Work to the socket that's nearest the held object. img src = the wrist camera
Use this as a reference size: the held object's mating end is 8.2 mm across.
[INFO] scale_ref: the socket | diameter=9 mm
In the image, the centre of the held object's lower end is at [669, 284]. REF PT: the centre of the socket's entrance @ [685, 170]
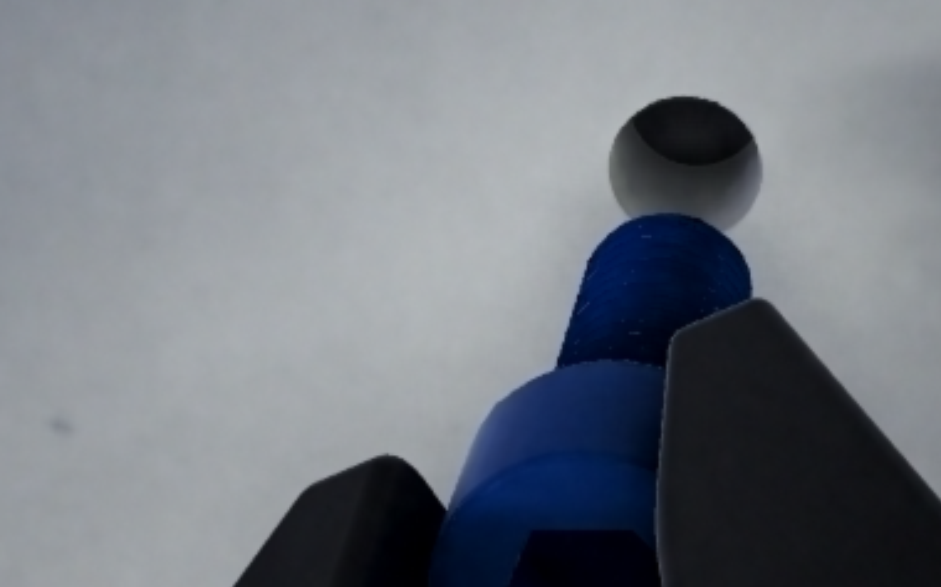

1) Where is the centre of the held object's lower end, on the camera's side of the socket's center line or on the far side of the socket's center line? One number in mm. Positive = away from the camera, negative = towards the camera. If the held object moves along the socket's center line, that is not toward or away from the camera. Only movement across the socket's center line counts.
-1.6
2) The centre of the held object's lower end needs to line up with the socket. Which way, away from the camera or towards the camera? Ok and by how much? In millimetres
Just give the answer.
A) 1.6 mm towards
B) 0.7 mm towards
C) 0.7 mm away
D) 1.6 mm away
D
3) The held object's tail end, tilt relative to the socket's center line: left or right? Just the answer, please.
left
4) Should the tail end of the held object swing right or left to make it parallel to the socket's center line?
right
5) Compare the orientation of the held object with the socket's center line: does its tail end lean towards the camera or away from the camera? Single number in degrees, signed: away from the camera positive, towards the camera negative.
+4
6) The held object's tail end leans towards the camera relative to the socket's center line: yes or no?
no
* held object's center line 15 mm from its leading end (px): [635, 433]
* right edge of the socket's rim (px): [760, 182]
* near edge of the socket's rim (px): [696, 98]
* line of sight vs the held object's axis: 26°
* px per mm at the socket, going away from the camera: 15.8
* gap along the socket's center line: 22.1 mm
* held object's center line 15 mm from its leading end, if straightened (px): [648, 416]
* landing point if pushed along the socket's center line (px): [691, 144]
